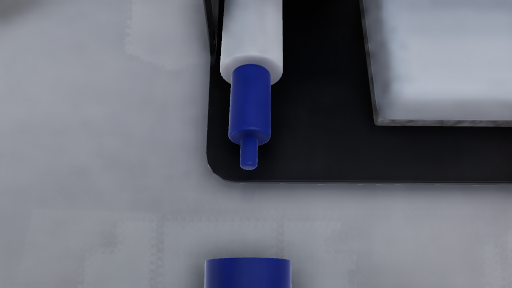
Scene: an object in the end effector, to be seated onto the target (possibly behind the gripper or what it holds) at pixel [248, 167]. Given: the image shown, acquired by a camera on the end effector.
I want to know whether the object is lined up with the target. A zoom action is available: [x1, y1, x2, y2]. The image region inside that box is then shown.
[110, 98, 300, 288]
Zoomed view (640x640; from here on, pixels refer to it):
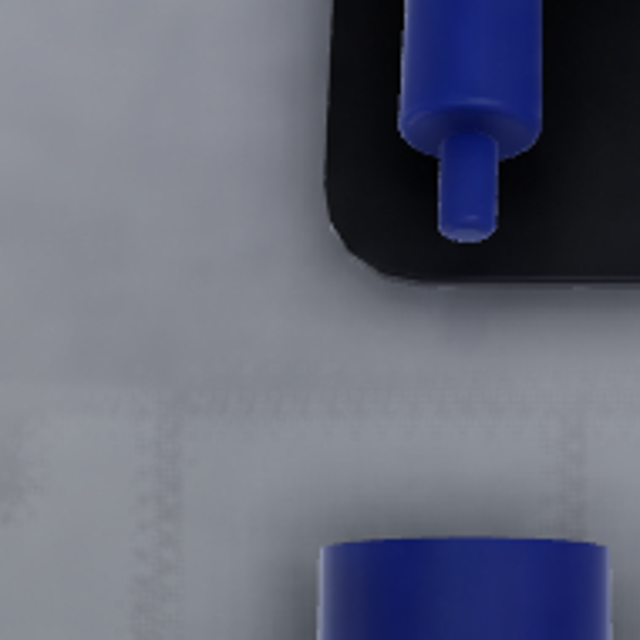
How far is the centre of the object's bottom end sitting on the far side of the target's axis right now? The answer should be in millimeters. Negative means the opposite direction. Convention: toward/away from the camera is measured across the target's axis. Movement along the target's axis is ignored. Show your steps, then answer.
Leading end at (465, 550), target at (466, 235)
Gap along the axis ≈ 23.0 mm
Pushed straight on, it lands at (469, 220)
Its miss has a component of 15.2 px nearer to the camera
Scale that way ≈ 4.6 px/mm
Offset = 15.2 / 4.6 = 3.3 mm
Answer: -3.3
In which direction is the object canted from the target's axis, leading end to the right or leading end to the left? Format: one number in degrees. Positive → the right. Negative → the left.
0
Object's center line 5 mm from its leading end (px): (464, 631)
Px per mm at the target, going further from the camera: 4.5
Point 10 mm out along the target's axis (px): (465, 367)
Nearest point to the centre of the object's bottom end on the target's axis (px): (462, 556)
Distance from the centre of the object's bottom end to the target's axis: 3.3 mm
